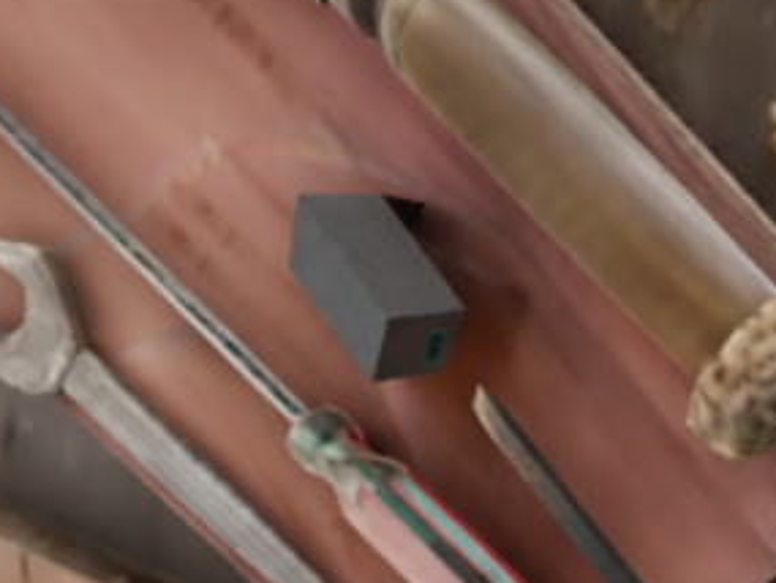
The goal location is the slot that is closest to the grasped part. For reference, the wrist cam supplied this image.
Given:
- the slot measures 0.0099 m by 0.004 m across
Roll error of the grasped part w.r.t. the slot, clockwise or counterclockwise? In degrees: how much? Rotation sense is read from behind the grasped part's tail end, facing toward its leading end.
Can't tell exactly from this view: somewhere between 17.0° clockwise and 13.0° counterclockwise. A closer look or another angle would help.
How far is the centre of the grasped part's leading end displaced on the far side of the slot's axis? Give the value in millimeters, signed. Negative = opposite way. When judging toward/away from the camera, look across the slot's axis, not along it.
1.7
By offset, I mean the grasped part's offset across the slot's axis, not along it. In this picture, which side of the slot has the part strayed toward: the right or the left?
It has strayed toward the right.
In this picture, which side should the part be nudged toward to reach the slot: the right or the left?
It should be nudged toward the left.
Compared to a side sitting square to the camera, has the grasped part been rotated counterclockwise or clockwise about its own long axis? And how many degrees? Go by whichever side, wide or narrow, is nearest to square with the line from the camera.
Hard to tell from this view: probably between 61.0° clockwise and 30.0° clockwise. A closer look or another angle would help.
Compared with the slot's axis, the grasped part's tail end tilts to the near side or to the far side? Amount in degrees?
far side, 0.1°
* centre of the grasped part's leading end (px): (476, 395)
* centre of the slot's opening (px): (433, 348)
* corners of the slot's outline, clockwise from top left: (430, 334), (445, 332), (436, 361), (421, 363)
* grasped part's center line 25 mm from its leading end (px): (536, 471)
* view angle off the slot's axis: 56.4°
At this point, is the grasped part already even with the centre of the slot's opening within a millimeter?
no
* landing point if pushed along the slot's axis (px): (442, 347)
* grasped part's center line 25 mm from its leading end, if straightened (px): (533, 472)
